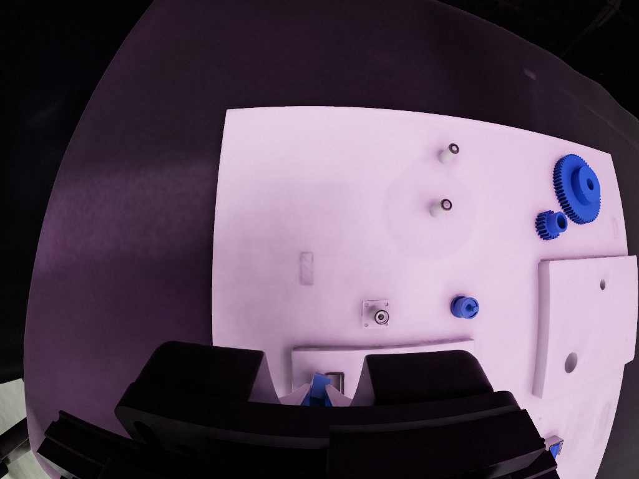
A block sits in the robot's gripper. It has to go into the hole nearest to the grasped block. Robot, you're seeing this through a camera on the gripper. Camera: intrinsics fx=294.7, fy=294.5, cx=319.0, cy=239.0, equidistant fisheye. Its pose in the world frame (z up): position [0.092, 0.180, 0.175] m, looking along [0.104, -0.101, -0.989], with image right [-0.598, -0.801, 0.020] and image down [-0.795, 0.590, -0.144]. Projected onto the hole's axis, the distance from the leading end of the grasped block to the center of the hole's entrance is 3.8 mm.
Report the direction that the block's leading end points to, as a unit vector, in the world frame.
[-0.01, -0.02, -1.00]

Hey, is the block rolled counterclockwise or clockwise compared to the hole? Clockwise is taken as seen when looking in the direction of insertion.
Clockwise

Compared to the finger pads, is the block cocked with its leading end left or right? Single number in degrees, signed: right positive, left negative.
0

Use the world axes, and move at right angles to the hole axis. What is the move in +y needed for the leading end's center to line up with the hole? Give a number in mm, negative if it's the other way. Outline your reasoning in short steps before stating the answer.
Move right ≈ 9.7 mm, along [-0.51, -0.86, 0.00]
Move away from the camera ≈ 4.4 mm, along [-0.86, 0.51, 0.00]
y: 9.7 × -0.86 + 4.4 × 0.51 = -6.1 mm
Answer: -6.1

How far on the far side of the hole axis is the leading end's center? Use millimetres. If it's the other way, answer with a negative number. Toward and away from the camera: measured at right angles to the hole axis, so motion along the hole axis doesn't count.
-4.4

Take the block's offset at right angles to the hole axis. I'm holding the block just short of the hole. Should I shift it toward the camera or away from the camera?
I should shift it away from the camera.

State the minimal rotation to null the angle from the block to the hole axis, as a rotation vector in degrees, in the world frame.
[1, 0, 0]

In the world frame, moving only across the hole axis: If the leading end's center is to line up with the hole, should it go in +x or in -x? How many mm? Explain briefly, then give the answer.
Move right ≈ 9.7 mm, along [-0.51, -0.86, 0.00]
Move away from the camera ≈ 4.4 mm, along [-0.86, 0.51, 0.00]
x: 9.7 × -0.51 + 4.4 × -0.86 = -8.7 mm
Answer: -x, 8.7 mm

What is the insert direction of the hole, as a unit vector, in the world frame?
[0.00, 0.00, -1.00]
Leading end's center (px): (317, 388)
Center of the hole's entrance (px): (334, 390)
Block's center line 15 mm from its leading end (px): (316, 397)
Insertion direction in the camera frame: [-0.02, 0.14, 0.99]
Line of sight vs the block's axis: 21°
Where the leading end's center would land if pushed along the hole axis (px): (317, 385)
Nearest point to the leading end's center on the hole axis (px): (334, 393)
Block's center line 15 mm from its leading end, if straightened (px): (317, 397)
